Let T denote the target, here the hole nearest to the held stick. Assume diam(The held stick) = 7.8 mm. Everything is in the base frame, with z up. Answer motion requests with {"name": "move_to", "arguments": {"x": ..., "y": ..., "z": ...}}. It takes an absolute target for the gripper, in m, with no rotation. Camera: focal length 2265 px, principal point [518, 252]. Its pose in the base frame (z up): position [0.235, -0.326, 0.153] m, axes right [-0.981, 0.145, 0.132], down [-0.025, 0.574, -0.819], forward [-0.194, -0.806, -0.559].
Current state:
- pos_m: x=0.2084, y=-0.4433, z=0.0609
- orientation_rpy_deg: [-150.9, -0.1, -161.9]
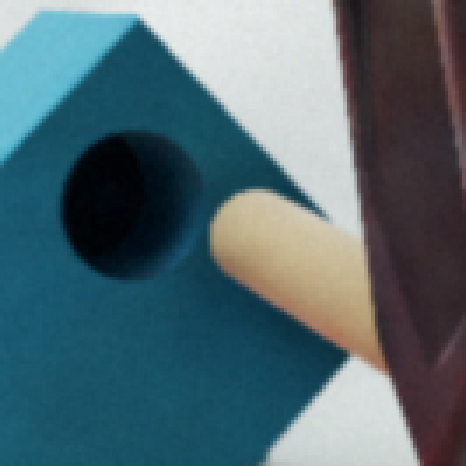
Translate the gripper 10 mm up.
{"name": "move_to", "arguments": {"x": 0.2084, "y": -0.4433, "z": 0.0709}}

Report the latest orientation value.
[-150.9, -0.1, -161.9]
